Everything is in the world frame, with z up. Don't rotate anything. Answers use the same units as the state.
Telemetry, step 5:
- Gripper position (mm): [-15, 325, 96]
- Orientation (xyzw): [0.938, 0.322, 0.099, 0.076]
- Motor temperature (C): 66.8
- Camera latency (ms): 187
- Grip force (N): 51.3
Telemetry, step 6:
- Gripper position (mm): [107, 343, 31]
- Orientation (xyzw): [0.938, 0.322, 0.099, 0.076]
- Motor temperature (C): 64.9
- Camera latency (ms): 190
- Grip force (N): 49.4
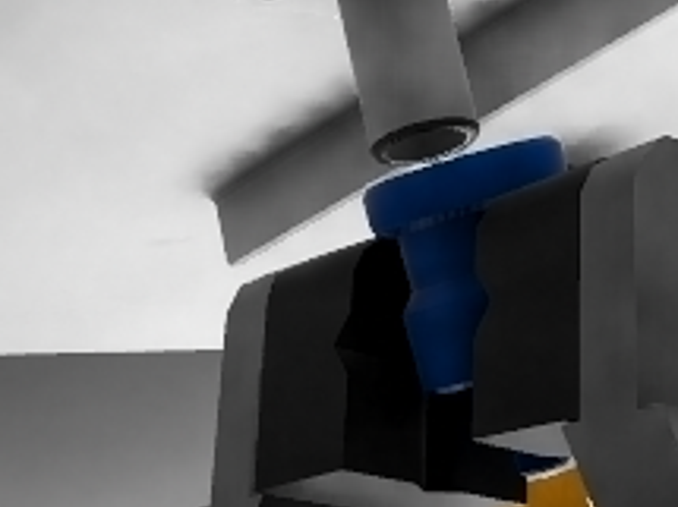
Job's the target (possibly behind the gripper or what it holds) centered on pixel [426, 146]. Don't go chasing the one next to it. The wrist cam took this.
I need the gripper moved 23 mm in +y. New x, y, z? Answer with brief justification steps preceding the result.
Now at [107, 343, 31]
Move by [0, 23, 0]
x: 107 + 0 = 107
y: 343 + 23 = 366
z: 31 + 0 = 31
So: [107, 366, 31]
